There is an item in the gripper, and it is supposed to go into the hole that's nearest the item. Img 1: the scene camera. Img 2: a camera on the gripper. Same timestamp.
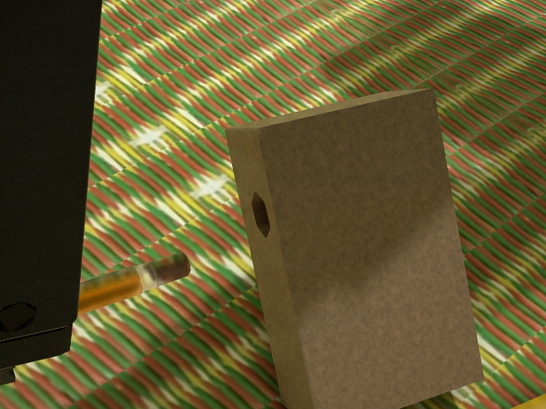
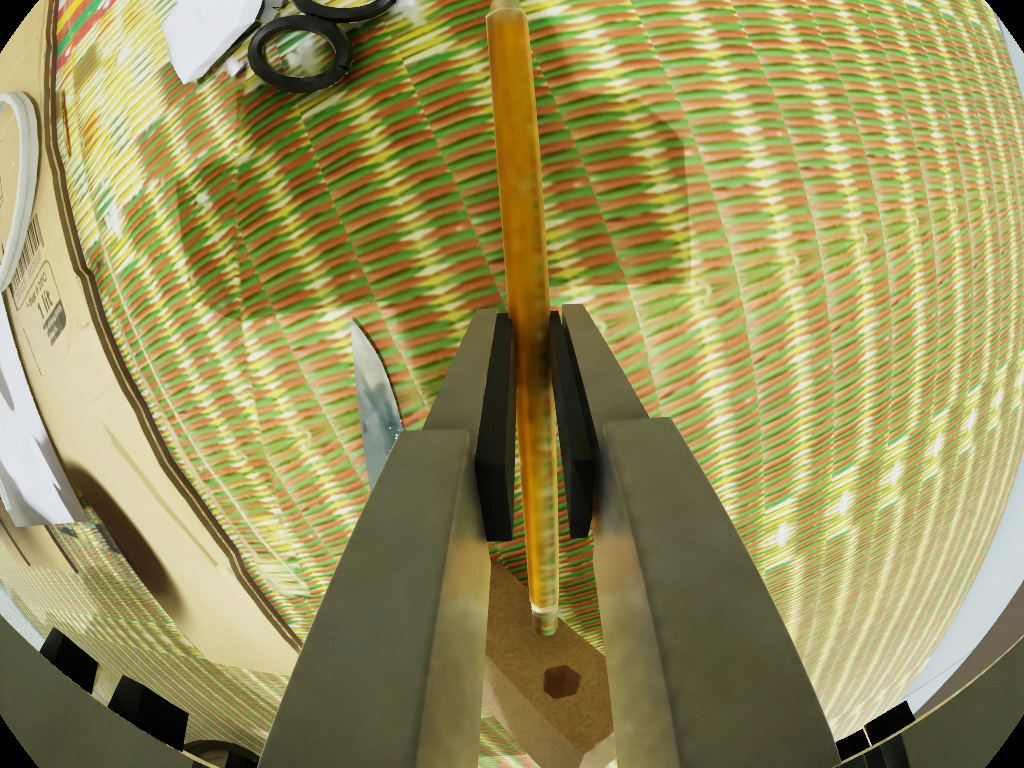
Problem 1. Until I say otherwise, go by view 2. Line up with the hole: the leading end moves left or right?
right
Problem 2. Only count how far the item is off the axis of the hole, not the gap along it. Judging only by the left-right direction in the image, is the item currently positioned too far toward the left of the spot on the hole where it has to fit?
Yes
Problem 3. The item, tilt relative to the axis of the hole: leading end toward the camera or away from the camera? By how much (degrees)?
toward, 1°
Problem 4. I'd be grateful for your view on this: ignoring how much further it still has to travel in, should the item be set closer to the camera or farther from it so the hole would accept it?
closer
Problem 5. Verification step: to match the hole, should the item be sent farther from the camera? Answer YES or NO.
NO
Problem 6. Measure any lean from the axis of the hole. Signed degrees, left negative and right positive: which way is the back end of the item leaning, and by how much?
-3°
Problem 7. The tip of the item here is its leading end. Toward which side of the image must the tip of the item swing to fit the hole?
Left
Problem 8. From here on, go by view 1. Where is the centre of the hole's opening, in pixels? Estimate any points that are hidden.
(260, 214)
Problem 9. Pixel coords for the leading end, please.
(187, 262)
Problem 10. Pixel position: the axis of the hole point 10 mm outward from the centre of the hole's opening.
(226, 223)
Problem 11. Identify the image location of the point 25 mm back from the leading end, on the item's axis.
(97, 292)
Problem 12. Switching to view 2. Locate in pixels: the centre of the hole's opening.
(560, 681)
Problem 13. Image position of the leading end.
(545, 628)
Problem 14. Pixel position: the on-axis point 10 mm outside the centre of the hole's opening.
(562, 666)
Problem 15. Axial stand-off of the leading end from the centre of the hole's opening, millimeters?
23 mm
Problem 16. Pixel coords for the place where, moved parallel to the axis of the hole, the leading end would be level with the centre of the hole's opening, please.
(543, 668)
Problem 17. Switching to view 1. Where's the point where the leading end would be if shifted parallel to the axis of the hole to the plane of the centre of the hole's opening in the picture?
(267, 241)
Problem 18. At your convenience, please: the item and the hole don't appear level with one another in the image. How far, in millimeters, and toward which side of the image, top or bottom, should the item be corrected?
Toward the top, 8 mm
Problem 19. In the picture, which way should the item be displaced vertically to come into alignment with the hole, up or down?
Up
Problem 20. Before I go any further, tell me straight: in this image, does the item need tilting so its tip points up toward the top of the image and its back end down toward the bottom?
No
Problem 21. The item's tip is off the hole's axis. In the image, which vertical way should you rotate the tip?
Down
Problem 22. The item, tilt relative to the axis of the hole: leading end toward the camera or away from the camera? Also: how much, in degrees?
away, 1°
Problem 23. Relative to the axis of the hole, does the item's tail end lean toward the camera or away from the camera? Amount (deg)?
toward, 1°
